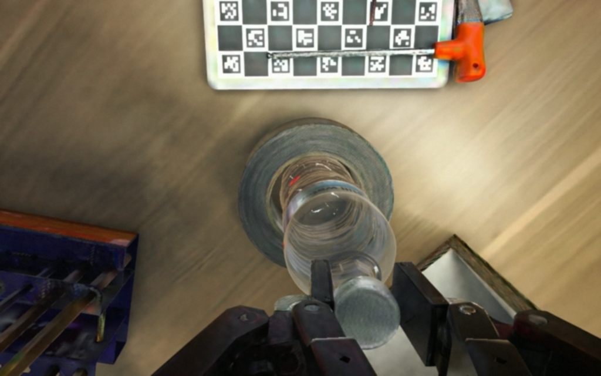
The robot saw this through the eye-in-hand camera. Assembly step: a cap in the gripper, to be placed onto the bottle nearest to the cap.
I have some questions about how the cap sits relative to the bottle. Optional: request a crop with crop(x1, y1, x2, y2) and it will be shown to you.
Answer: crop(280, 220, 420, 360)
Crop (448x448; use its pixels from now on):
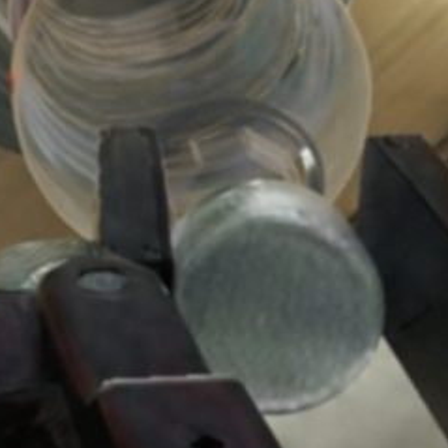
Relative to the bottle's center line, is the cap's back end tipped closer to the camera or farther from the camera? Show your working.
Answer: If it were straight, the cap would be seen about 33° from end-on
It's seen about 31° from end-on
Its back end leans 33 - 31 = 2° closer to the camera, so its leading end points farther from the camera
Answer: Closer
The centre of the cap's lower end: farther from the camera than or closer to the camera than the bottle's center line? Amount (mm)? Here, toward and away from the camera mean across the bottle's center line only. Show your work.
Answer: Leading end at (261, 277), bottle at (236, 216)
Gap along the axis ≈ 26.5 mm
Pushed straight on, it lands at (225, 178)
Its miss has a component of 38.9 px closer to the camera
Scale that way ≈ 6.27 px/mm
Offset = 38.9 / 6.27 = 6.2 mm
Answer: Closer, 6.2 mm
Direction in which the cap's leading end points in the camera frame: [-0.05, -0.22, 0.97]
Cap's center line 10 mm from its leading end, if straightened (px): (277, 323)
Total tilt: 2 degrees
